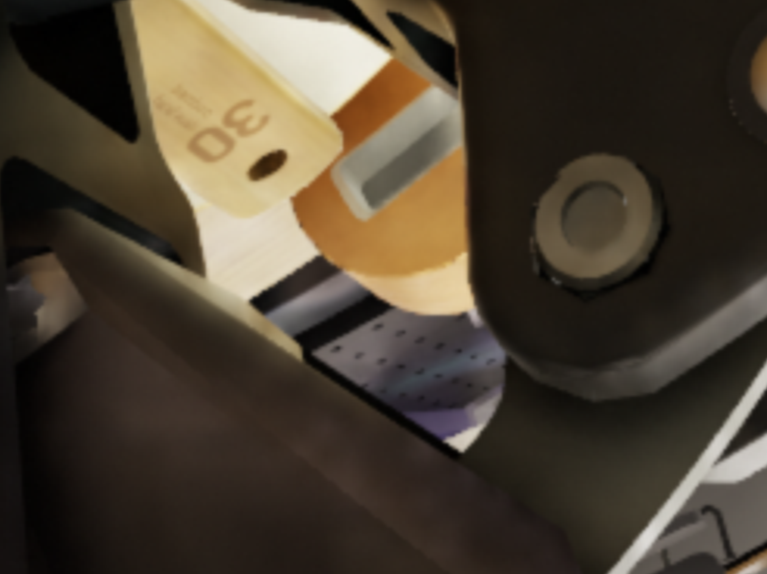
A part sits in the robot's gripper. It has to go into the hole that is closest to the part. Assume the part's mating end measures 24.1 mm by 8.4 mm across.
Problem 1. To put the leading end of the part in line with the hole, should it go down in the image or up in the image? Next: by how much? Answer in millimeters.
Up, 4.9 mm
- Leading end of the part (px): (293, 175)
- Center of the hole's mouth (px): (410, 144)
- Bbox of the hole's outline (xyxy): [335, 73, 486, 216]
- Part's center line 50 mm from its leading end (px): (170, 73)
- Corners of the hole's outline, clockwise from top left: (335, 167), (450, 73), (486, 119), (366, 216)
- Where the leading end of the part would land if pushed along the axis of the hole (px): (334, 210)
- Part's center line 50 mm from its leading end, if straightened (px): (166, 68)
